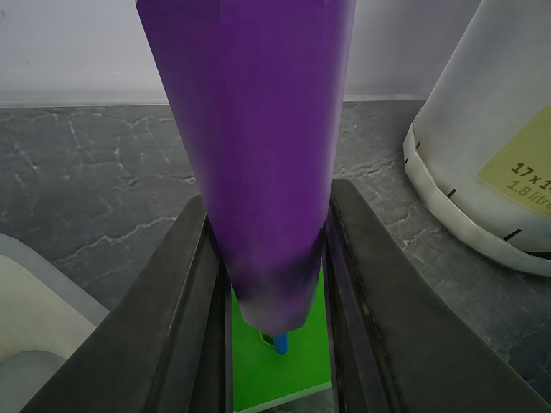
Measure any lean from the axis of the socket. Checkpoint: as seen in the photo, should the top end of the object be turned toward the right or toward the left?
right

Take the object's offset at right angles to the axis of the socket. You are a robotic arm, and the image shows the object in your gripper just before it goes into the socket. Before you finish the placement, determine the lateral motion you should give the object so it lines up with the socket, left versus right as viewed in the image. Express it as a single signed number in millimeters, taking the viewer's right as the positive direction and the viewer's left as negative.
-3 mm

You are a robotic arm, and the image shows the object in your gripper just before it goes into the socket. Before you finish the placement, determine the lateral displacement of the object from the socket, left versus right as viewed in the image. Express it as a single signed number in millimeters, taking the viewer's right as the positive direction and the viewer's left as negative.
+3 mm

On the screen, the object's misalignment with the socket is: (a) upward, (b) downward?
(b) downward

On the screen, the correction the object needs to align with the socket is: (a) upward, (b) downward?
(a) upward

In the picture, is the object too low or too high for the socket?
It's too low in the picture.
